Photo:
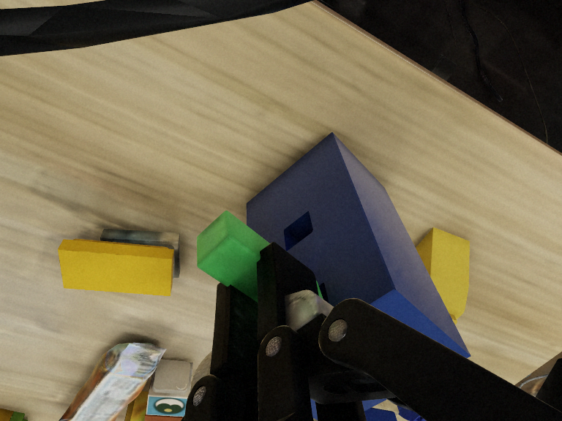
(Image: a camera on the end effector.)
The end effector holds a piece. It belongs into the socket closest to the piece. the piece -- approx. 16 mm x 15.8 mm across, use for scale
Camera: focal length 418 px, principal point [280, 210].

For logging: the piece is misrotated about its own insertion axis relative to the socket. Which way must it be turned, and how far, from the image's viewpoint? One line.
clockwise 5 degrees

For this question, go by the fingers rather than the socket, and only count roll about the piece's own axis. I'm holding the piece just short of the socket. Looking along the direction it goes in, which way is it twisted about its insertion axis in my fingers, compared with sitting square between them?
Counterclockwise

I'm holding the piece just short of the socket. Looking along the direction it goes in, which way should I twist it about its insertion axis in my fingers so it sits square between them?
Clockwise
